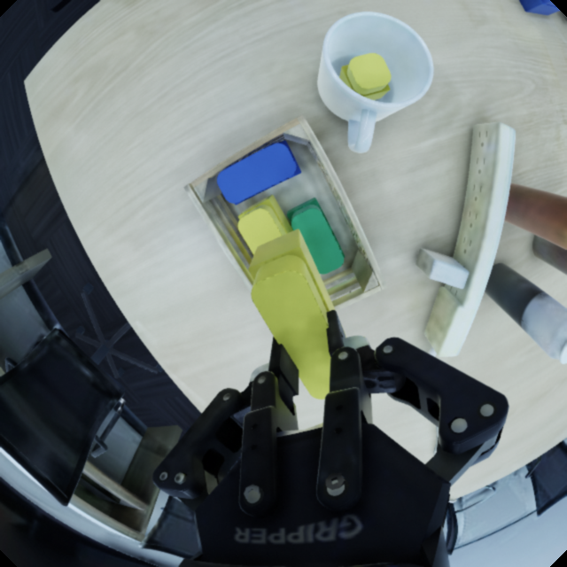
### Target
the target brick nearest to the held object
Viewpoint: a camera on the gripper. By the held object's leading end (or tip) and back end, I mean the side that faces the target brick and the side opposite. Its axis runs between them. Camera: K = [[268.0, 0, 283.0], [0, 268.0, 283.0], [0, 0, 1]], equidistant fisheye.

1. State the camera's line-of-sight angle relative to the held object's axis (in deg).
29

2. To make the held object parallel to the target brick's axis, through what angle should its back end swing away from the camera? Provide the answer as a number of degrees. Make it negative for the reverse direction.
-1

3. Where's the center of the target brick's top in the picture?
(318, 242)

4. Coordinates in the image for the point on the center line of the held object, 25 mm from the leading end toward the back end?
(306, 314)

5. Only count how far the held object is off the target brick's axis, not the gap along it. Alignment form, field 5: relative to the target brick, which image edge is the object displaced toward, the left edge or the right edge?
Left edge

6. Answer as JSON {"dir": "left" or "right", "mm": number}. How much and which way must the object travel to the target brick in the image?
{"dir": "right", "mm": 14.8}

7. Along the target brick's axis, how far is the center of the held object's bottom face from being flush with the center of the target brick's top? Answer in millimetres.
Unclear at this size: about 36 to 61 mm. A closer look would help.

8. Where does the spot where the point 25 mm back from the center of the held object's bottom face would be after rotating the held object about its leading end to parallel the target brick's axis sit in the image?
(306, 313)

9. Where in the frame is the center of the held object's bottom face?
(305, 295)

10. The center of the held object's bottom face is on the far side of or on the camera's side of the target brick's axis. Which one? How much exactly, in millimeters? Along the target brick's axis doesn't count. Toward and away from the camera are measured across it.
22.9 mm to the far side

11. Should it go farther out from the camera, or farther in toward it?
Farther in toward the camera, 22.9 mm.

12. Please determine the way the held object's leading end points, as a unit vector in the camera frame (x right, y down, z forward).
[0.04, -0.44, 0.90]

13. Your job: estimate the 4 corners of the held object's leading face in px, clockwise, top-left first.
(256, 247), (298, 228), (346, 335), (310, 348)

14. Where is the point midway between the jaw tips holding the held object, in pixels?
(309, 332)

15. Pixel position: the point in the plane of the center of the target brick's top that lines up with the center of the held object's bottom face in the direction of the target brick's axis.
(304, 268)

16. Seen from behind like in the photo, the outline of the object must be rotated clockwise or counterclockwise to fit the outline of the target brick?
counterclockwise

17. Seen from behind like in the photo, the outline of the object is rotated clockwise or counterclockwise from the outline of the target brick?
clockwise
